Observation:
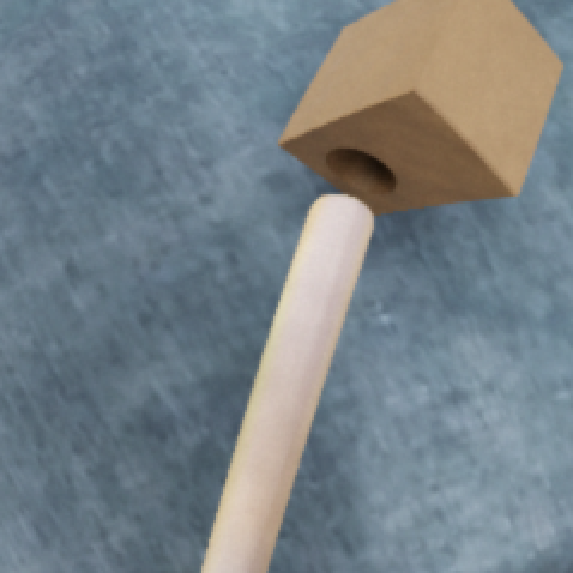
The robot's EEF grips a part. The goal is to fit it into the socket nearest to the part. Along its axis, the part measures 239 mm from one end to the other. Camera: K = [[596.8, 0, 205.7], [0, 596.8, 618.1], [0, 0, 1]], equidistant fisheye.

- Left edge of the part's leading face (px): [319, 194]

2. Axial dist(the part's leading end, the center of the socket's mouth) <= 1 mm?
No
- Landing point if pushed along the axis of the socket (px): [358, 177]
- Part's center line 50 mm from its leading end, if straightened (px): [261, 383]

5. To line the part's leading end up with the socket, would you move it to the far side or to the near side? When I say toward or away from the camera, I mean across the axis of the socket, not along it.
Near side

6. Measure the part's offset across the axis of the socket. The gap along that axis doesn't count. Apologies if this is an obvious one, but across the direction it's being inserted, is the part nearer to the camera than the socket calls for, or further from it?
further
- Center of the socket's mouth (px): [361, 171]

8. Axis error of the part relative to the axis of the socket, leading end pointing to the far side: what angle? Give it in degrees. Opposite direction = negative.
-4

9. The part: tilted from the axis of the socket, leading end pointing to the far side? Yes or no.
No
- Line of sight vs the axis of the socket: 58 deg

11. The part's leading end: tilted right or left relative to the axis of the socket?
Left

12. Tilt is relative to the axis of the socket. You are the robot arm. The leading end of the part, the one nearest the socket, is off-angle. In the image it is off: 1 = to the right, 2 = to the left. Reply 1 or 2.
2
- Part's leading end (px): [346, 203]
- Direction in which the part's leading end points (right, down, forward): [0.28, -0.91, -0.30]
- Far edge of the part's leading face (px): [341, 212]
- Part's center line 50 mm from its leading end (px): [288, 395]
